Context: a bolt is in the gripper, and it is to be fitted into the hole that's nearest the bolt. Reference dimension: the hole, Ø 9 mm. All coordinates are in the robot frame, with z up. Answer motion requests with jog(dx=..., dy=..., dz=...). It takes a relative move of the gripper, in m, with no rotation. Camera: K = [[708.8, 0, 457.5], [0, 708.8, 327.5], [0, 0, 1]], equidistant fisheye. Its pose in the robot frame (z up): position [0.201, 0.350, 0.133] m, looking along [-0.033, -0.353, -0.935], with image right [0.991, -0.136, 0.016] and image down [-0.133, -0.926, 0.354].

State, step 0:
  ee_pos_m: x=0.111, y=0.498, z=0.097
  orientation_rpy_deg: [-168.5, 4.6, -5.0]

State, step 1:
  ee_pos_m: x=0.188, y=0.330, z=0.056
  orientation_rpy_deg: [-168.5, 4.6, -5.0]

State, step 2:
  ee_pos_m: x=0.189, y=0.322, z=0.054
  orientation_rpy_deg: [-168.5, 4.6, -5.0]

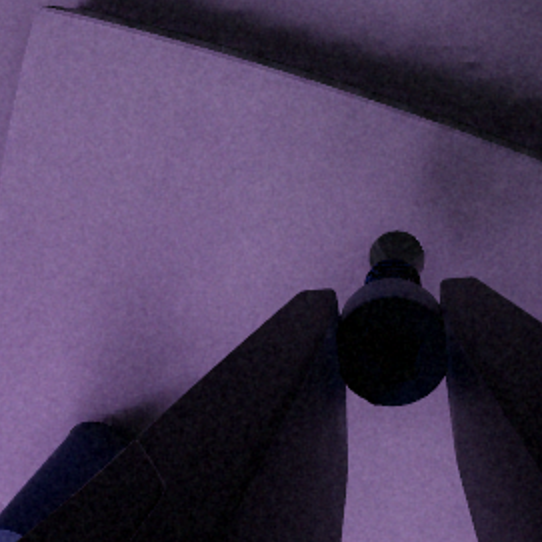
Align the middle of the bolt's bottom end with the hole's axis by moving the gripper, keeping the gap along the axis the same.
jog(dx=0.000, dy=0.001, dz=0.000)

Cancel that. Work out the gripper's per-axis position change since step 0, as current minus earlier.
x=0.078, y=-0.176, z=-0.043
